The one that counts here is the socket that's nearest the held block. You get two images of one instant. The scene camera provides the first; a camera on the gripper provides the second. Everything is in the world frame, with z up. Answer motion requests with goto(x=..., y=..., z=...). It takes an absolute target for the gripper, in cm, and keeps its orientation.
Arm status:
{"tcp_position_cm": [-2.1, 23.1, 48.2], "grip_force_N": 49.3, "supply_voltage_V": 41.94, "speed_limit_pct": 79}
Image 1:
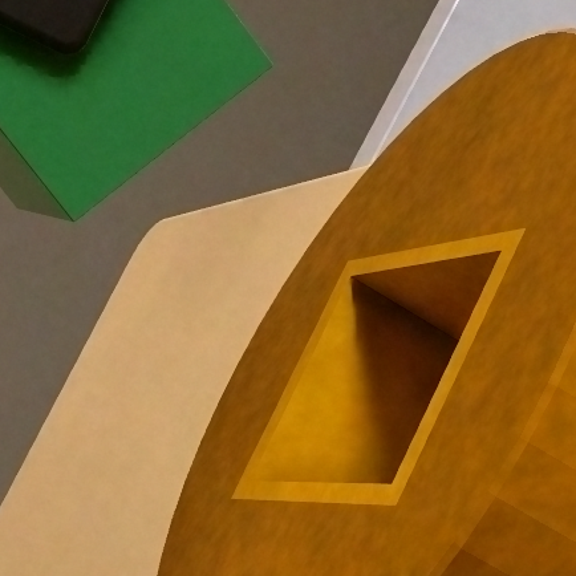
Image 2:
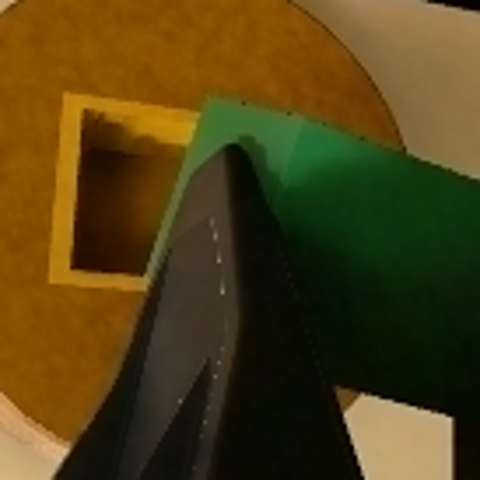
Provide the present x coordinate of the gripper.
-2.1

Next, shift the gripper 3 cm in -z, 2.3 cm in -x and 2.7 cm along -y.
goto(x=-4.4, y=20.4, z=45.2)
